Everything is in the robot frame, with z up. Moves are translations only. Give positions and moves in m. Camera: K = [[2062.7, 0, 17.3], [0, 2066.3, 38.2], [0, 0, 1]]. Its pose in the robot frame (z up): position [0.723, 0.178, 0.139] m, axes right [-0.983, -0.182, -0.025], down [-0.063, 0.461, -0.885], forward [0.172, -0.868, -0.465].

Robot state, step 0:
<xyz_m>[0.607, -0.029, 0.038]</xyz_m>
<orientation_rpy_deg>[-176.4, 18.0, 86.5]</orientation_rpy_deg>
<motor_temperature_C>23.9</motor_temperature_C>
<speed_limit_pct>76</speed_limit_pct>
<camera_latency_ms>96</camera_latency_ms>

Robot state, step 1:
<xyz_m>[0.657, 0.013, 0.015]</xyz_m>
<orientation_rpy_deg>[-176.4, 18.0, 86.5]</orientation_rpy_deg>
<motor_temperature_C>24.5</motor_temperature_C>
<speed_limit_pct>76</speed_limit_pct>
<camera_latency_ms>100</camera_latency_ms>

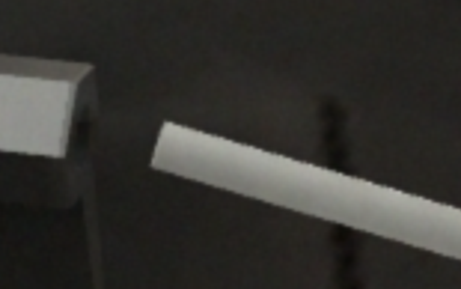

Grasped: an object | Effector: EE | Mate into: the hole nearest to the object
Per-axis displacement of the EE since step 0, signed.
[0.050, 0.042, -0.023]
